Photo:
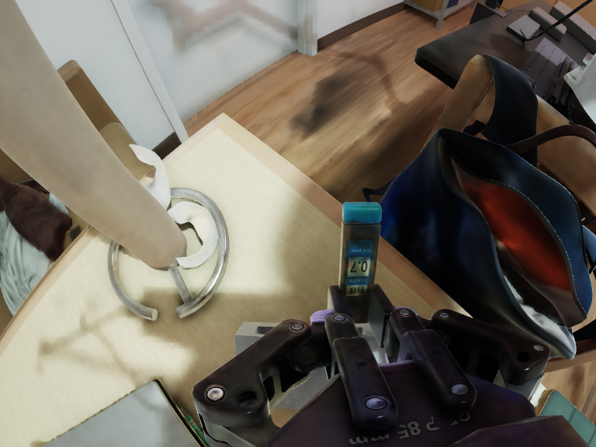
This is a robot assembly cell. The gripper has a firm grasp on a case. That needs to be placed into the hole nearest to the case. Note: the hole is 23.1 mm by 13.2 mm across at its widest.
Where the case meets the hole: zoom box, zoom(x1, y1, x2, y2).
zoom(260, 200, 440, 380)
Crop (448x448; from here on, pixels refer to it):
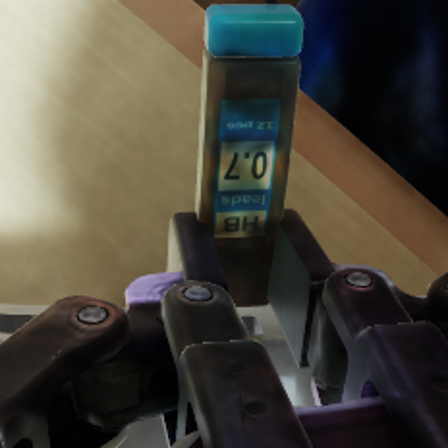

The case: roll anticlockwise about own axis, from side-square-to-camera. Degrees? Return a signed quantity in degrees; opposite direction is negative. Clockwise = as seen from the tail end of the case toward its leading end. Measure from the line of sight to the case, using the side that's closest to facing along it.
12

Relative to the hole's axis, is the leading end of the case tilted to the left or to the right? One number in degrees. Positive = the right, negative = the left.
-2

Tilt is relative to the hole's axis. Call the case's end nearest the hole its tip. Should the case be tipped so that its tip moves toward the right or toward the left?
Its tip should move toward the right.

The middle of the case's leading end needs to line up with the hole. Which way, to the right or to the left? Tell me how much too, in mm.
left, 3.3 mm

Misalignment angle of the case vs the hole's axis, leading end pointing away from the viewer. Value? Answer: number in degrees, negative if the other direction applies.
21

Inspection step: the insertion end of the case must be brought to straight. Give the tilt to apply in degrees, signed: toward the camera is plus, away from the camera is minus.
21°
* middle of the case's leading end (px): (229, 297)
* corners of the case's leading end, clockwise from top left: (188, 287), (263, 283), (270, 308), (192, 312)
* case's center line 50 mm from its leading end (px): (247, 118)
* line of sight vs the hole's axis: 68 degrees
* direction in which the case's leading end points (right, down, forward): [0.02, 0.93, 0.38]
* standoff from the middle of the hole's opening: 7.6 mm
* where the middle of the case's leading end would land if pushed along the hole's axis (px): (227, 326)
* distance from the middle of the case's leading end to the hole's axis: 3.3 mm
